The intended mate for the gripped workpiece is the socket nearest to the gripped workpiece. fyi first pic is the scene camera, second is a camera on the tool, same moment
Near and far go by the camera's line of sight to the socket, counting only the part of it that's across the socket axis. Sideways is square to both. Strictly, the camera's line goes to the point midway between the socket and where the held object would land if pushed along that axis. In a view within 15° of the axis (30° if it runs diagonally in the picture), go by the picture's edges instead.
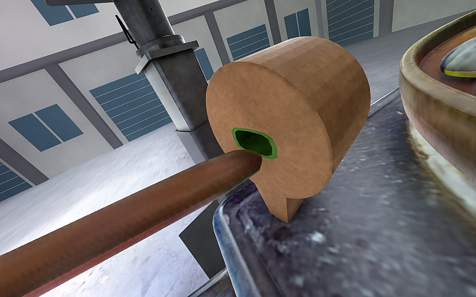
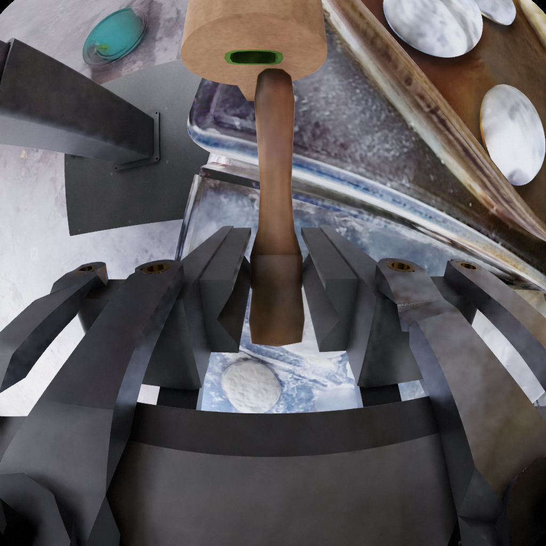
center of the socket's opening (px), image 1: (252, 142)
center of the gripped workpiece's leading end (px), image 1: (254, 155)
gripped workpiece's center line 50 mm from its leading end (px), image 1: (123, 220)
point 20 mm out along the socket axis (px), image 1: (224, 165)
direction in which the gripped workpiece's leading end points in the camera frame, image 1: [0.76, -0.33, 0.57]
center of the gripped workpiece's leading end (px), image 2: (274, 70)
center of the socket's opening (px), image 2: (254, 57)
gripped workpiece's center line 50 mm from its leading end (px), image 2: (275, 148)
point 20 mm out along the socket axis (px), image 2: (253, 87)
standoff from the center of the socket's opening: 9.5 mm
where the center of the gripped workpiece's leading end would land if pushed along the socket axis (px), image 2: (274, 56)
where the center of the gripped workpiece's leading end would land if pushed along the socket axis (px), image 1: (267, 143)
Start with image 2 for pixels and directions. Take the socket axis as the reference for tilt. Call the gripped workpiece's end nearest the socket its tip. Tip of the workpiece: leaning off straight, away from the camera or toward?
Away
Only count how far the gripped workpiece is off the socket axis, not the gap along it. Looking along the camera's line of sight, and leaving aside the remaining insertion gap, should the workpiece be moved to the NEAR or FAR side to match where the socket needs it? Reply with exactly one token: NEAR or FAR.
FAR
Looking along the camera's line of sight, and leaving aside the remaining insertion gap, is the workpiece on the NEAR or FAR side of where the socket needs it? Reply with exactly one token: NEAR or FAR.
NEAR
